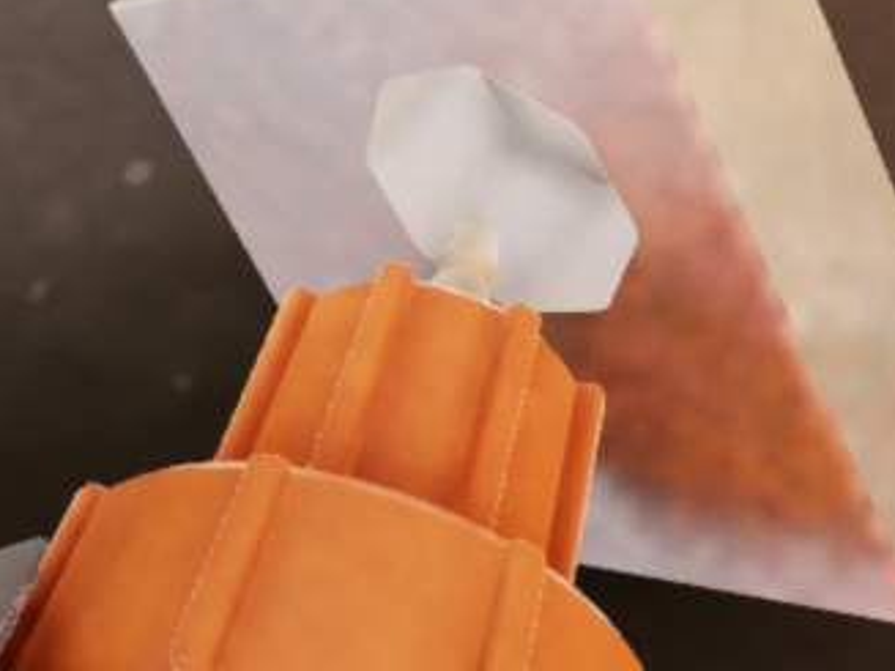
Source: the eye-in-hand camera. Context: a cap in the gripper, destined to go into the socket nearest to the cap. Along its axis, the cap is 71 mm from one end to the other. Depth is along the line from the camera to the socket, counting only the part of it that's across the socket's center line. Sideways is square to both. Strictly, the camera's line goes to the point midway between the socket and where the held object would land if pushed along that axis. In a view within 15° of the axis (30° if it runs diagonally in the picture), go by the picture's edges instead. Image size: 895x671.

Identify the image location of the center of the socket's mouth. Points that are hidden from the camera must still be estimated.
[493, 194]
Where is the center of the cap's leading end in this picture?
[477, 234]
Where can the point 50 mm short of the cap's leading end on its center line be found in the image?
[362, 615]
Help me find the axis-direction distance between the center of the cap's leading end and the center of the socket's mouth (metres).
0.007 m
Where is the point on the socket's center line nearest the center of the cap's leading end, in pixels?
[466, 229]
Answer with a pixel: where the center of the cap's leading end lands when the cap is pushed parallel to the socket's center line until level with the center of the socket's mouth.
[504, 199]
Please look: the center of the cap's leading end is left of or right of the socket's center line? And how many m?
Right, 0.002 m
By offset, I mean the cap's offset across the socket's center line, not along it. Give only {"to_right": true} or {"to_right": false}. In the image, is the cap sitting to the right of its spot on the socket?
{"to_right": true}
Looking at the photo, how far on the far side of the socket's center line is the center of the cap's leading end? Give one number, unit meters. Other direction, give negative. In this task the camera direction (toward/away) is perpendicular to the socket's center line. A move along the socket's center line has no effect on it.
-0.001
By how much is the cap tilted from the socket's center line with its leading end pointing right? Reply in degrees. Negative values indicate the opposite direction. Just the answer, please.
-17
